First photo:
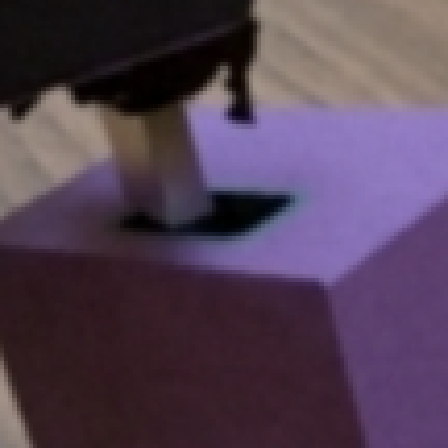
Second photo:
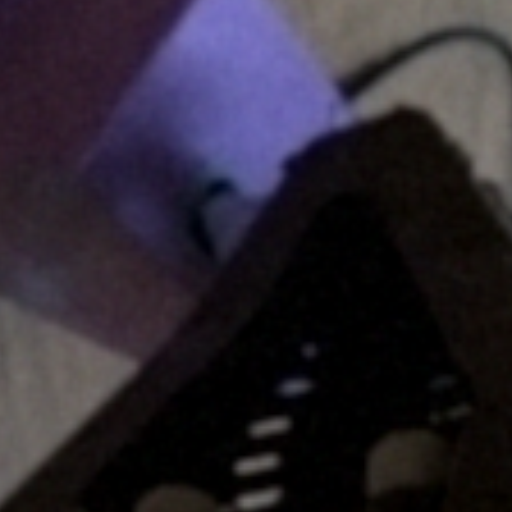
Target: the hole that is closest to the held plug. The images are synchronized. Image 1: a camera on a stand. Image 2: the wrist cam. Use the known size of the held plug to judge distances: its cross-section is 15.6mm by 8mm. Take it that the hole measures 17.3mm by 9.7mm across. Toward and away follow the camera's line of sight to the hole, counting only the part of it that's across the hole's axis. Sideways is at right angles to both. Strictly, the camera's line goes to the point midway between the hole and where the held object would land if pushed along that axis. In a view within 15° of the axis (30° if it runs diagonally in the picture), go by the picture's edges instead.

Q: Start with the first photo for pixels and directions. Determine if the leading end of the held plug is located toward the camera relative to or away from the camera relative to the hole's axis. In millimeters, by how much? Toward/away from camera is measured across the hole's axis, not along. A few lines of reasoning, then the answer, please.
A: The first photo: leading end at [168, 205], hole at [205, 212]
The second photo: leading end at [227, 240], hole at [237, 240]
Let g be the gap along the axis, d the offset away from the first photo's camera, and s the offset to the right in the first photo
s ≈ -3.2 mm
In the first photo it looks 1.6 mm out along the axis: 0.94 g + 0.34 d = 1.6
In the second photo it looks 0.3 mm across the axis (down is positive): -0.95 d - 0.3 s = 0.3
Solving: g = 1.5 mm, d = 0.7 mm
=> 0.7 mm away

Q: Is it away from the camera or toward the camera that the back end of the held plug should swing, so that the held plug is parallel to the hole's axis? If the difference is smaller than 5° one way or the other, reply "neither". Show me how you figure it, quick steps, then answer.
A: If it were straight, the held plug would be seen about 71° from end-on
It's seen about 71° from end-on
Its back end leans 71 - 71 = 0°
=> neither

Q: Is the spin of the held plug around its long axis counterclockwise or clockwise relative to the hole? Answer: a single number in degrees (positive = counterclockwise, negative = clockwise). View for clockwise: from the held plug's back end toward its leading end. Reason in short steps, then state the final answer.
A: Across its leading end, its midline runs from [148, 214] to [189, 197]
Matched to the hole, that would run from [153, 215] to [184, 195]
So it's rolled about 22° clockwise
=> -22

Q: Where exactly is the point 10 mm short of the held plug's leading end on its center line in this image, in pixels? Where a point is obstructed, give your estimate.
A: [140, 108]

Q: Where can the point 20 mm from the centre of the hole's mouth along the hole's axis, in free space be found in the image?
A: [148, 13]

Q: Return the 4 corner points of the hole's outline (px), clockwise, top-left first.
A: [109, 228], [175, 187], [304, 195], [238, 240]

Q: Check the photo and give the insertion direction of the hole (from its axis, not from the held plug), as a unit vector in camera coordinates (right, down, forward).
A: [0.25, 0.91, 0.35]

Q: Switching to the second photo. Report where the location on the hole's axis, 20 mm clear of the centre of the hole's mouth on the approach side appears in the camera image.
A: [359, 256]

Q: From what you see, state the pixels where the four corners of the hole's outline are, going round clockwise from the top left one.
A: [219, 168], [289, 249], [255, 308], [182, 229]

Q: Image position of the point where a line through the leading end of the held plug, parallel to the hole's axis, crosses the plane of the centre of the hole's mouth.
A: [219, 239]

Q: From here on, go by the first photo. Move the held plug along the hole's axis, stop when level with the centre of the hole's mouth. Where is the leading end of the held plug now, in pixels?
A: [172, 218]

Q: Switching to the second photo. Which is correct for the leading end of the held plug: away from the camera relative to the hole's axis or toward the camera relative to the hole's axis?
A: toward

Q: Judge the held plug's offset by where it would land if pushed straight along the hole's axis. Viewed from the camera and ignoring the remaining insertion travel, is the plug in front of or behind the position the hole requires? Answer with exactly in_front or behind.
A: in_front
